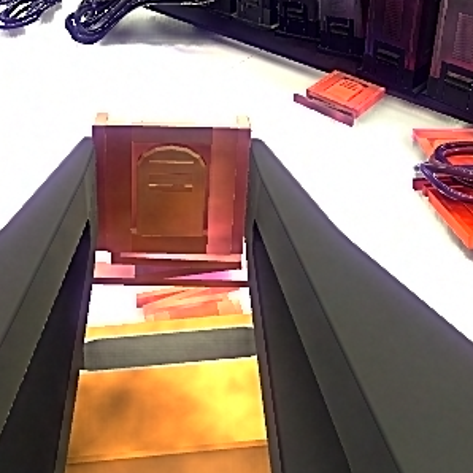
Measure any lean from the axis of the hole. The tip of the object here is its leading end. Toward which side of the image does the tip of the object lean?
Left

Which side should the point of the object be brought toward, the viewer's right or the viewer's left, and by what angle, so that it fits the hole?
The viewer's right, 4°

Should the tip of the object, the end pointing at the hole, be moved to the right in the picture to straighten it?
Yes

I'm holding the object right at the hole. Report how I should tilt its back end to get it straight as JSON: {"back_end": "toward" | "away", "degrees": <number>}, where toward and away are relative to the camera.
{"back_end": "away", "degrees": 14}

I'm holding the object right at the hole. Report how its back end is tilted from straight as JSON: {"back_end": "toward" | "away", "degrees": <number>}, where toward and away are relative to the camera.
{"back_end": "toward", "degrees": 14}

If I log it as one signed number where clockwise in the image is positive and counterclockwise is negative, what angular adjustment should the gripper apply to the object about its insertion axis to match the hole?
-2°

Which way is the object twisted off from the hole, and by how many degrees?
Clockwise, 2°
